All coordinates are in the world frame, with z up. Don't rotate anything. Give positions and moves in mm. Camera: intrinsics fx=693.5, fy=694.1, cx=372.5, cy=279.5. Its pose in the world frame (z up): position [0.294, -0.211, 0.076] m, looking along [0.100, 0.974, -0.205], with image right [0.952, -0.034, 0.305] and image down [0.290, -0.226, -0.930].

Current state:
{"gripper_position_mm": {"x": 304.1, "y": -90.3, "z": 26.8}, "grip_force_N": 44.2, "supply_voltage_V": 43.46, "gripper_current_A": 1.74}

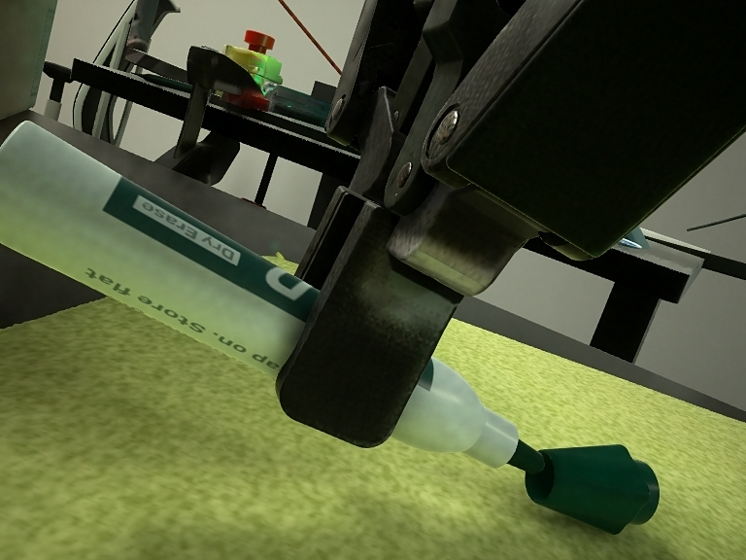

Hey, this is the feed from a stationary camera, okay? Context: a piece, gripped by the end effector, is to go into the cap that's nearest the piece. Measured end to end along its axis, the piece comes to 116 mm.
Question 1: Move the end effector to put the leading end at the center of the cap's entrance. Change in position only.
{"x": 5.5, "y": 11.2, "z": -7.1}

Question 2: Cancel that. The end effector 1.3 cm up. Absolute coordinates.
{"x": 304.1, "y": -90.3, "z": 39.8}
